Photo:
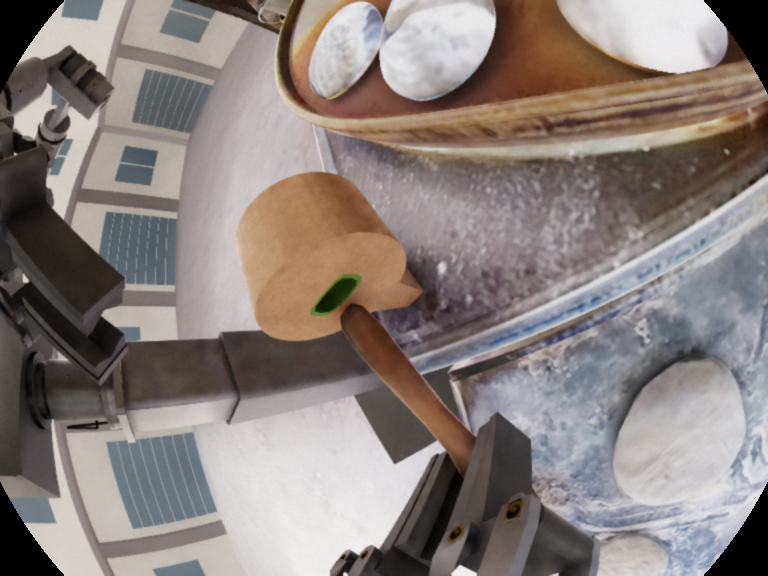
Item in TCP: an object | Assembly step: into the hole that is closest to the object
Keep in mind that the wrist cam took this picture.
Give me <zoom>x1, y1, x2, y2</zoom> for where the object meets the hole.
<zoom>260, 230, 480, 450</zoom>
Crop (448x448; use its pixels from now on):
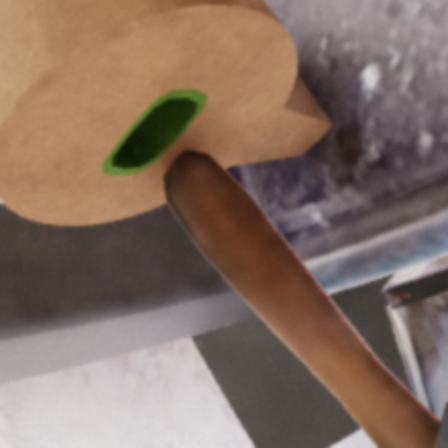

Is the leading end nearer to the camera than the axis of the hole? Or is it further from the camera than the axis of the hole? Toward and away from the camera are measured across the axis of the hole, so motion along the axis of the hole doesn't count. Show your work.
Leading end at x=174, y=161, hole at x=153, y=135
Gap along the axis ≈ 1.1 mm
Pushed straight in, it lands at x=172, y=158
Its miss has a component of 29.5 px further from the camera
Scale that way ≈ 2.0 px/mm
Offset = 29.5 / 2.0 = 14.8 mm
Answer: further

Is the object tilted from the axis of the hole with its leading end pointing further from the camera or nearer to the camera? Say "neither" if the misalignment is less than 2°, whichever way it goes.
nearer

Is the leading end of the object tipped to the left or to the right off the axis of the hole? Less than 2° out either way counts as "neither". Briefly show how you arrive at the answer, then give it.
Leading end at x=174, y=161
50 mm back along its center line: x=303, y=316
If it were straight, that would be at x=270, y=337
The difference has a component of 39.6 px to the right
At about 4.43 px/mm, that's 39.6 / 4.43 = 8.9 mm
Its rear end leans asin(8.9 / 50) = 10° that way, so its leading end points to the left
Answer: left

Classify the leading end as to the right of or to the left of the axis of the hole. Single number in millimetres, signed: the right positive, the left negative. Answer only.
1.4

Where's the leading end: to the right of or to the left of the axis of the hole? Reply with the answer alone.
right

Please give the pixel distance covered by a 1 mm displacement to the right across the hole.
4.3

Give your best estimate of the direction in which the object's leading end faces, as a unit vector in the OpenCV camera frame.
[-0.63, -0.68, 0.38]

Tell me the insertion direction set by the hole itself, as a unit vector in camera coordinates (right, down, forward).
[-0.47, -0.75, 0.46]

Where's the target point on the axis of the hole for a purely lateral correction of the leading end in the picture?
x=155, y=138

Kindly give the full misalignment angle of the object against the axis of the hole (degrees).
11°
